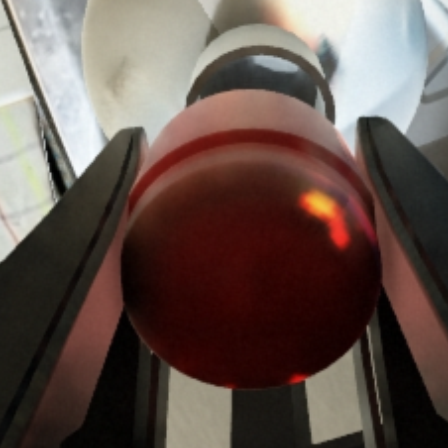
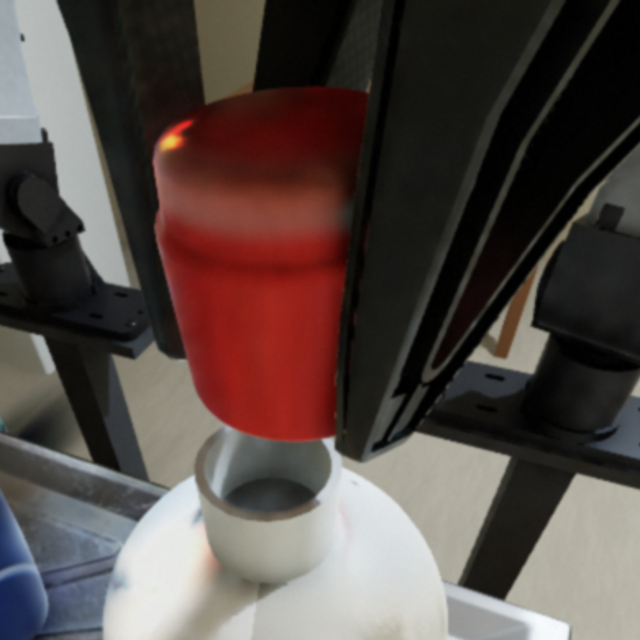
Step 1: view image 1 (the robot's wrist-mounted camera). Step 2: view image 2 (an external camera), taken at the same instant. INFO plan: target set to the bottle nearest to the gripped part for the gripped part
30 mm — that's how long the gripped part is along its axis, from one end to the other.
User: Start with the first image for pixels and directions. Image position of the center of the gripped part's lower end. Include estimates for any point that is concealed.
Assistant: (249, 190)

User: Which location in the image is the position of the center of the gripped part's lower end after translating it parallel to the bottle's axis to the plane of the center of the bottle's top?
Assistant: (249, 151)

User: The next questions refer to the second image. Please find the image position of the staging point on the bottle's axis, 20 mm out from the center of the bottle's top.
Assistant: (261, 352)

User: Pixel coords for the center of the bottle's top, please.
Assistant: (268, 462)

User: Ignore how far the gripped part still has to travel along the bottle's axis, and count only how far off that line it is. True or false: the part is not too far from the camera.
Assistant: False

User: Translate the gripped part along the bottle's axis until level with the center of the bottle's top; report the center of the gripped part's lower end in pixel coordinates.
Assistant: (298, 449)

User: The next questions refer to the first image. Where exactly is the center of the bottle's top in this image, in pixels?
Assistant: (260, 118)

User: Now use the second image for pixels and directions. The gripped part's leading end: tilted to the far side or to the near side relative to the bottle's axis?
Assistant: Far side

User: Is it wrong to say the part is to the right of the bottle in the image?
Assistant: No

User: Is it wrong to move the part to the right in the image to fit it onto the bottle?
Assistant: Yes

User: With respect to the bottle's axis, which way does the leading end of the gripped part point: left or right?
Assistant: Right

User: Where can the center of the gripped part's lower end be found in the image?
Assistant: (299, 371)

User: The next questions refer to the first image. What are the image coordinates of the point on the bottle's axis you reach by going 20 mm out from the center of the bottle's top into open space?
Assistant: (263, 168)

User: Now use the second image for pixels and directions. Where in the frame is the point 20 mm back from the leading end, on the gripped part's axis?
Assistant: (290, 225)

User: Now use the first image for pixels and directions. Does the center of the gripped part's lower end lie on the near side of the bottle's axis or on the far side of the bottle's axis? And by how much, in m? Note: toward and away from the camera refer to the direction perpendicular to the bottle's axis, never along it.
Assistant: 0.0051 m to the far side
